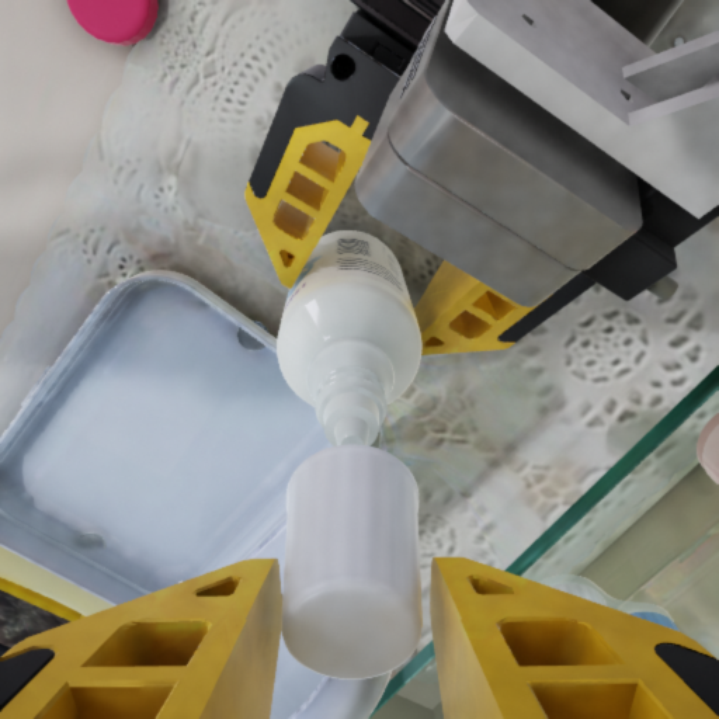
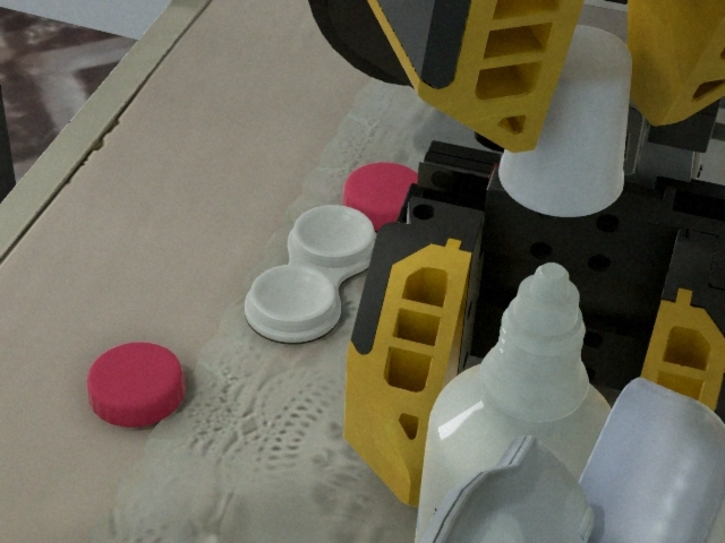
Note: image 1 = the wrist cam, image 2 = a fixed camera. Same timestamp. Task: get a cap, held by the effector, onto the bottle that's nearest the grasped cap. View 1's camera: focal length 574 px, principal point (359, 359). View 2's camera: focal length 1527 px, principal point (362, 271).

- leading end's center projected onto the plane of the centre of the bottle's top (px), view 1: (352, 433)
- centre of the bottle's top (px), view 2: (552, 270)
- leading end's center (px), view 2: (560, 178)
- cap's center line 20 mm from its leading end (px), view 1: (352, 580)
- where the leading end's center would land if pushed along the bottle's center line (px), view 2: (548, 261)
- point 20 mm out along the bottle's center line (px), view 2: (564, 195)
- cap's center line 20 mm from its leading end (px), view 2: (572, 96)
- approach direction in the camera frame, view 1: [-0.01, -0.43, 0.90]
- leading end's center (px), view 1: (352, 497)
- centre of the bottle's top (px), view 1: (352, 444)
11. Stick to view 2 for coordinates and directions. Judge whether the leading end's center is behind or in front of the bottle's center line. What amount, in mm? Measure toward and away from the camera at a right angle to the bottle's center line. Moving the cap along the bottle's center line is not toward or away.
2.6 mm behind
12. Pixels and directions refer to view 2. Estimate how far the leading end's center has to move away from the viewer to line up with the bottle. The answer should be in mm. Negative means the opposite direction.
-2.6
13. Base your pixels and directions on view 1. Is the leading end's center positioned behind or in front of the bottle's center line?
in front
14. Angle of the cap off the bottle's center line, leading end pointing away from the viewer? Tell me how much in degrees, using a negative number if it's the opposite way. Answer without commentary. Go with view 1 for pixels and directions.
0
